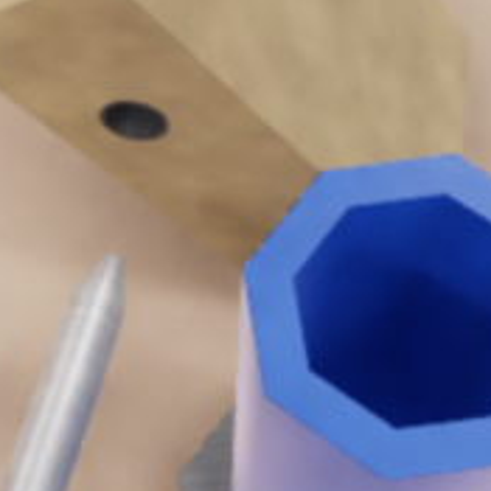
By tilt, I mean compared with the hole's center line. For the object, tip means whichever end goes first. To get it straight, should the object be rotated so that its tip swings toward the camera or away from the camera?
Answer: Toward the camera

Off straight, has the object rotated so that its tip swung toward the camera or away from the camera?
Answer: Away from the camera

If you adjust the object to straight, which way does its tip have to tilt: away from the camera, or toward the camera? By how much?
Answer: Toward the camera, 5 degrees

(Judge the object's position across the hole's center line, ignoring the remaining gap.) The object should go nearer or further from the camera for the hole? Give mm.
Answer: Nearer, 3 mm.

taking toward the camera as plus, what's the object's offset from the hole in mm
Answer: -3 mm

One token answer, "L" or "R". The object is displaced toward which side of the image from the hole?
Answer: R

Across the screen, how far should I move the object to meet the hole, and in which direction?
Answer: 1 mm to the left

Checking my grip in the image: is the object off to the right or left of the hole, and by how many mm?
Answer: Right, 1 mm

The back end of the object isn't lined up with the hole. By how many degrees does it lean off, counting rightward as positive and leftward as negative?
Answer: -7°

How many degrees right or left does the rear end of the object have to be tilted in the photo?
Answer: 7° right.

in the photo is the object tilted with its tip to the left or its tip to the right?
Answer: right
